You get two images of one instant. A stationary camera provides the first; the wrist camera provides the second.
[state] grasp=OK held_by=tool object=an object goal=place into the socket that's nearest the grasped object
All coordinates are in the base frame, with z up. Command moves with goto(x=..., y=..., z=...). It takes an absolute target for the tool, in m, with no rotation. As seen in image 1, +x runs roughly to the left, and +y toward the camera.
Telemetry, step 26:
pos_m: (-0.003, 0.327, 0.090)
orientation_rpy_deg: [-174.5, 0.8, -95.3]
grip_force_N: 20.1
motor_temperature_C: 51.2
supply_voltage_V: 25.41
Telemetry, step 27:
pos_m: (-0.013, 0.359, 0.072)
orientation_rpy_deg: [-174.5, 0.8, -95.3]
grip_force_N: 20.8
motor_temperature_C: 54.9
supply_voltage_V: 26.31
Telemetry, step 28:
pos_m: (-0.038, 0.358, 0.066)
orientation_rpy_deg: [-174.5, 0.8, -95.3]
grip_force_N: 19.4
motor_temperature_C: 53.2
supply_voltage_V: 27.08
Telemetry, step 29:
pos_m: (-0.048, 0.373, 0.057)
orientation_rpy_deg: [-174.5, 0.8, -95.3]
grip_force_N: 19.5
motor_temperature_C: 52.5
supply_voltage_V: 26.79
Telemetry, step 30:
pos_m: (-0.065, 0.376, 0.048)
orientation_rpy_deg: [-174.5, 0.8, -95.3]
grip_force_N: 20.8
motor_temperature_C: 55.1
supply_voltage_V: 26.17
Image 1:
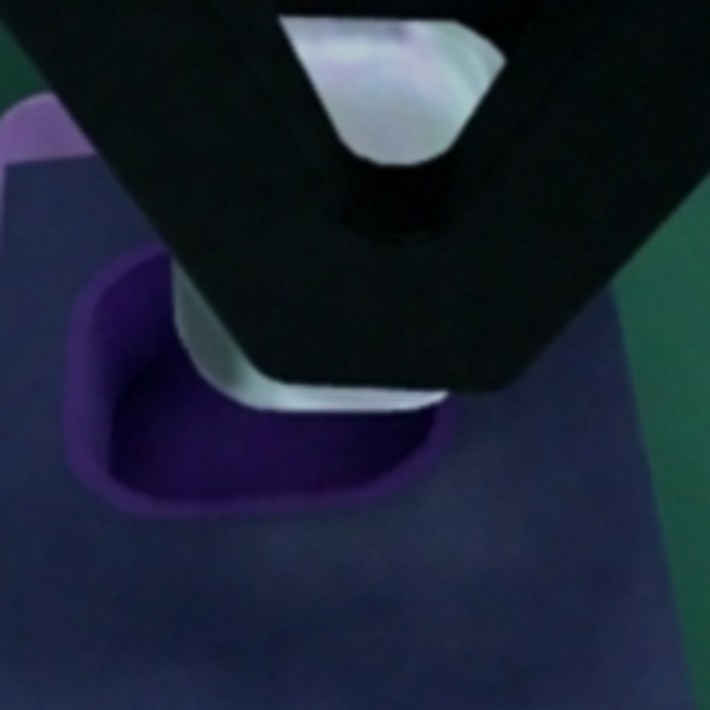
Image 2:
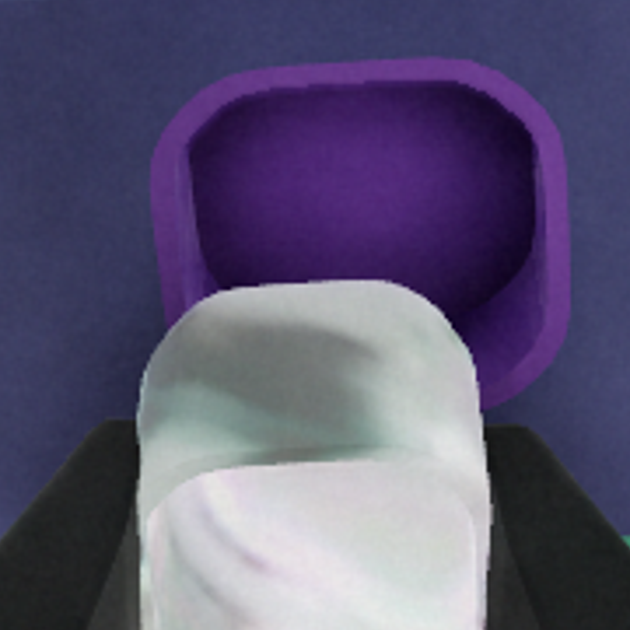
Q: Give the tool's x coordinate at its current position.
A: -0.065 m
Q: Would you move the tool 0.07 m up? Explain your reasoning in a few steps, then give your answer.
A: Now at (-0.065, 0.376, 0.048)
Move by (0.000, 0.000, 0.070)
x: -0.065 + 0.000 = -0.065
y: 0.376 + 0.000 = 0.376
z: 0.048 + 0.070 = 0.118
So: goto(x=-0.065, y=0.376, z=0.118)
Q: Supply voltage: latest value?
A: 26.17 V
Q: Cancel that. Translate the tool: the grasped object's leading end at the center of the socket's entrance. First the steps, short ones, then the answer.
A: Now at (-0.065, 0.376, 0.048)
Move by (0.005, -0.003, -0.007)
x: -0.065 + 0.005 = -0.060
y: 0.376 - 0.003 = 0.373
z: 0.048 - 0.007 = 0.041
So: goto(x=-0.060, y=0.373, z=0.041)
